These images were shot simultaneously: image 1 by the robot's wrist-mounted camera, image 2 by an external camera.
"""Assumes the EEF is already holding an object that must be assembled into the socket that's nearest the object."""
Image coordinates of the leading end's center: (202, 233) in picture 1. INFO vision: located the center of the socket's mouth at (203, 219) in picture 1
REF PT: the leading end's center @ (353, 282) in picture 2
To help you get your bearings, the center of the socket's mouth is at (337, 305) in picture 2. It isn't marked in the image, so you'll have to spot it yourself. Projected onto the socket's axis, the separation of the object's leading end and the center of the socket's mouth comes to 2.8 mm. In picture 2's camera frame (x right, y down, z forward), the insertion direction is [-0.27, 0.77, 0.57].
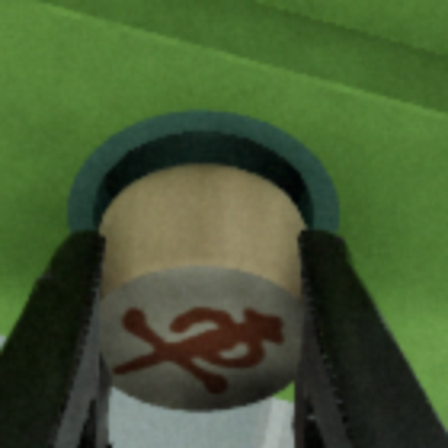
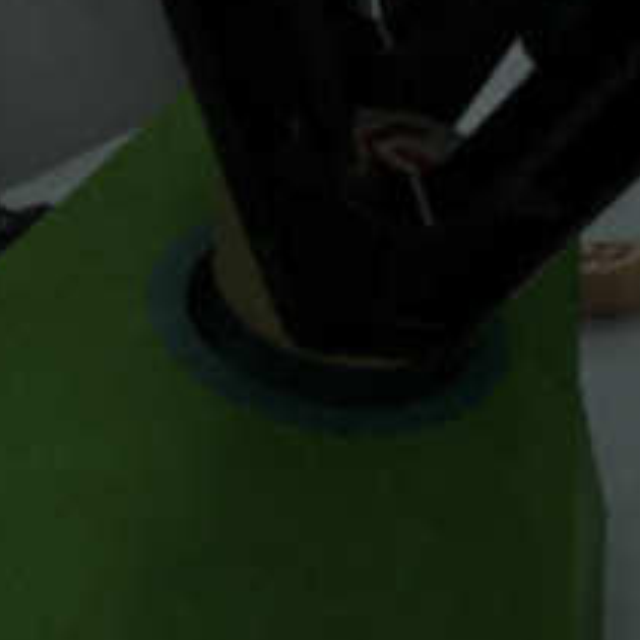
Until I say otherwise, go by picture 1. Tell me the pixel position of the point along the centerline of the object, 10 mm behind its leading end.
(200, 320)
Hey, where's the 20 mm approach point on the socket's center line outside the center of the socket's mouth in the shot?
(197, 395)
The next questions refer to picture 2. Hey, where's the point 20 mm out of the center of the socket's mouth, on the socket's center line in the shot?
(382, 110)
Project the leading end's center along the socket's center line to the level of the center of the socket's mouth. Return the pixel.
(347, 306)
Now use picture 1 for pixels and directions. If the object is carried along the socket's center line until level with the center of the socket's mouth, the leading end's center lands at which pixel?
(203, 213)
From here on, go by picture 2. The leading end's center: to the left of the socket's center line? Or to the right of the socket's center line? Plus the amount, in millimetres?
Right, 0.9 mm
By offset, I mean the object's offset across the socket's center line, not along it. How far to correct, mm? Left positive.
0.9 mm
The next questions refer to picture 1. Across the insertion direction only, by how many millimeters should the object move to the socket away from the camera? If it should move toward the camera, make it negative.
+1.0 mm
